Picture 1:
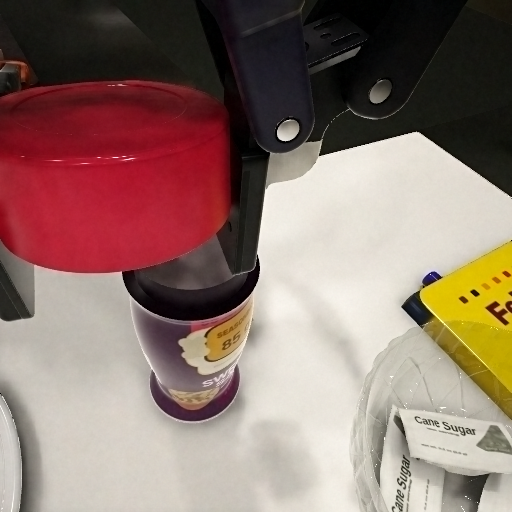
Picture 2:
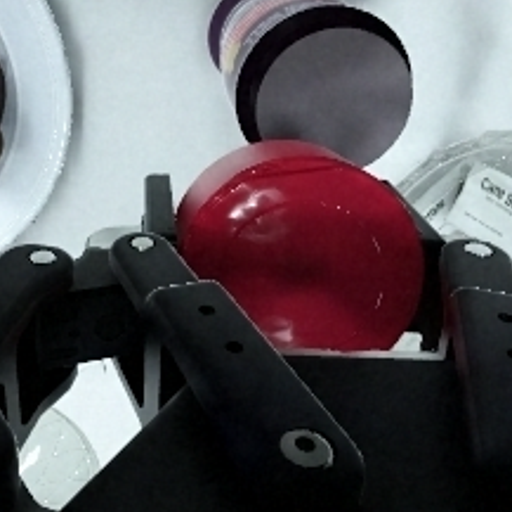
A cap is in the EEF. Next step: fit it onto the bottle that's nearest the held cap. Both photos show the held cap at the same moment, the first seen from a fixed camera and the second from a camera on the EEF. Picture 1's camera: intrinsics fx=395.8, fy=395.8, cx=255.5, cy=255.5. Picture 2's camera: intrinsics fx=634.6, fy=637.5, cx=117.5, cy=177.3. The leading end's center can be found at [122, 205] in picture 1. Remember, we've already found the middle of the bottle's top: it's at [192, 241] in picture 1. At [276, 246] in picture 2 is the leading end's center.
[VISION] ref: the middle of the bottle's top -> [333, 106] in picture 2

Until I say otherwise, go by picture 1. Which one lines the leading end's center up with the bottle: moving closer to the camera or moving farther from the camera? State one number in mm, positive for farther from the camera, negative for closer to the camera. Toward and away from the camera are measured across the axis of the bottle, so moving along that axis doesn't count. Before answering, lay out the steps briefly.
Picture 1: leading end at [122, 205], bottle at [192, 241]
Picture 2: leading end at [276, 246], bottle at [333, 106]
Let g be the gap along the axis, d the offset away from picture 1's camera, and s the offset to the right in picture 1
s ≈ -17.9 mm
In picture 1 it looks 8.6 mm out along the axis: 0.7 g + 0.71 d + 0.07 s = 8.6
In picture 2 it looks 15.3 mm out along the axis: 0.39 g - 0.54 d + 0.74 s = 15.3
Solving: g = 39.1 mm, d = -24.6 mm
So: 24.6
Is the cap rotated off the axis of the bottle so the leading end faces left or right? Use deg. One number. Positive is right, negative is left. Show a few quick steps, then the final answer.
Leading end at [122, 205]
20 mm back along its center line: [105, 117]
If it were straight, that would be at [106, 125]
The difference has a component of 2.2 px left
At about 5.41 px/mm, that's 2.2 / 5.41 = 0.4 mm
Its rear end leans asin(0.4 / 20) = 1° that way, so its leading end points right
So: 1
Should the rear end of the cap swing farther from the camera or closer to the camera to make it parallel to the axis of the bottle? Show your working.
If it were straight, the cap would be seen about 50° from end-on
It's seen about 61° from end-on
Its rear end leans 61 - 50 = 11° farther from the camera, so its leading end points closer to the camera
So: Closer
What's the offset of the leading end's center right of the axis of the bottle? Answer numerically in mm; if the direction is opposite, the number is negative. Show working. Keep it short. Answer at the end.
Leading end at [122, 205], bottle at [192, 241]
Gap along the axis ≈ 38.9 mm
Pushed straight on, it lands at [141, 304]
Its miss has a component of 56.2 px left
Scale that way ≈ 3.15 px/mm
Offset = 56.2 / 3.15 = 17.8 mm
So: -17.8
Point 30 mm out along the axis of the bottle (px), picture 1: [190, 170]
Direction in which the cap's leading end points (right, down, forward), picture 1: [-0.04, 0.80, 0.60]
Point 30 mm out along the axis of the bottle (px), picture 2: [369, 143]
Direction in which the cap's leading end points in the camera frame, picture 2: [0.03, -0.20, 0.98]
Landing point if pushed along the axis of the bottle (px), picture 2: [250, 180]
